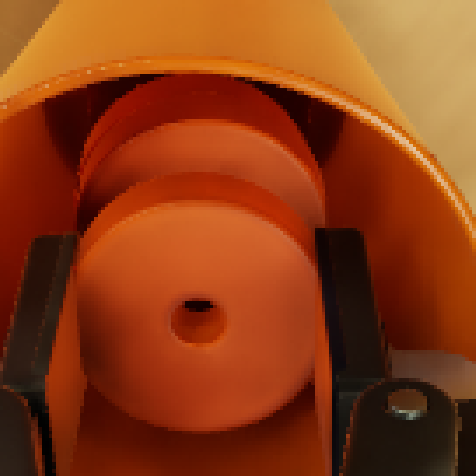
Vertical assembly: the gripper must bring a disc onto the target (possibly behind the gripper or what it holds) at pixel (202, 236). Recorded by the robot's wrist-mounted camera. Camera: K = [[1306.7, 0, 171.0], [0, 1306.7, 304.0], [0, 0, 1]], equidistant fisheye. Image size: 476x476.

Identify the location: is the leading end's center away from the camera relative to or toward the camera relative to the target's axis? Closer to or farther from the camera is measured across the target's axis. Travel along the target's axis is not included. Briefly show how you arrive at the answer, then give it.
Leading end at x=199, y=288, target at x=202, y=236
Gap along the axis ≈ 3.3 mm
Pushed straight on, it lands at x=199, y=276
Its miss has a component of 39.9 px away from the camera
Scale that way ≈ 5.96 px/mm
Offset = 39.9 / 5.96 = 6.7 mm
Answer: away
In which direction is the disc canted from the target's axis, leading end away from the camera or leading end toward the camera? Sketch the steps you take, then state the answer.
Leading end at x=199, y=288
10 mm back along its center line: x=198, y=322
If it were straight, that would be at x=198, y=327
The difference has a component of 4.4 px toward the camera
At about 6.08 px/mm, that's 4.4 / 6.08 = 0.7 mm
Its rear end leans asin(0.7 / 10) = 4° that way, so its leading end points away from the camera
Answer: away
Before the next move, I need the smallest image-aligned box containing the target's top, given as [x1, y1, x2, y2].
[73, 120, 329, 342]
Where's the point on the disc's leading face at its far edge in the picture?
x=197, y=396
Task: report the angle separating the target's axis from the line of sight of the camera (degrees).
30°
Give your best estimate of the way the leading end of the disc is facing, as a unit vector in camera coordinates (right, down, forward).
[0.03, -0.48, 0.88]
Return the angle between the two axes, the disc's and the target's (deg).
4°
